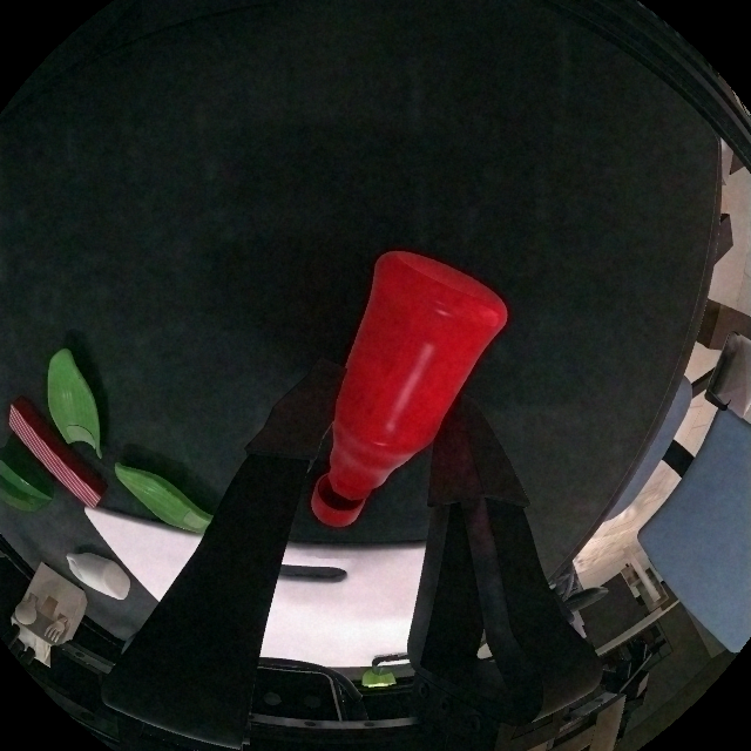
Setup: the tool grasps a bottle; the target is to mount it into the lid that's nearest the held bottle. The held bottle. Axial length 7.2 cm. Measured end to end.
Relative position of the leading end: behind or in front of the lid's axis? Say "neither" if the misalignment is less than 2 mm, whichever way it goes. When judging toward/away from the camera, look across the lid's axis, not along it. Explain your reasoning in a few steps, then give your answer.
Leading end at (351, 481), lid at (341, 491)
Gap along the axis ≈ 17.8 mm
Pushed straight in, it lands at (340, 508)
Its miss has a component of 16.2 px toward the viewer
Scale that way ≈ 2.09 px/mm
Offset = 16.2 / 2.09 = 7.8 mm
Answer: in front
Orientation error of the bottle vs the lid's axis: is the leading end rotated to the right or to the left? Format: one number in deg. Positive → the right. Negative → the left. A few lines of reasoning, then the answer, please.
Leading end at (351, 481)
50 mm back along its center line: (411, 357)
If it were straight, that would be at (402, 353)
The difference has a component of 10.0 px to the right
At about 4.22 px/mm, that's 10.0 / 4.22 = 2.4 mm
Its rear end leans asin(2.4 / 50) = 3° that way, so its leading end points to the left
Answer: -3
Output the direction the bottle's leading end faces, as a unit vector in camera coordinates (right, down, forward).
[-0.33, 0.79, 0.52]
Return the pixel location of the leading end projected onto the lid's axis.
(351, 463)
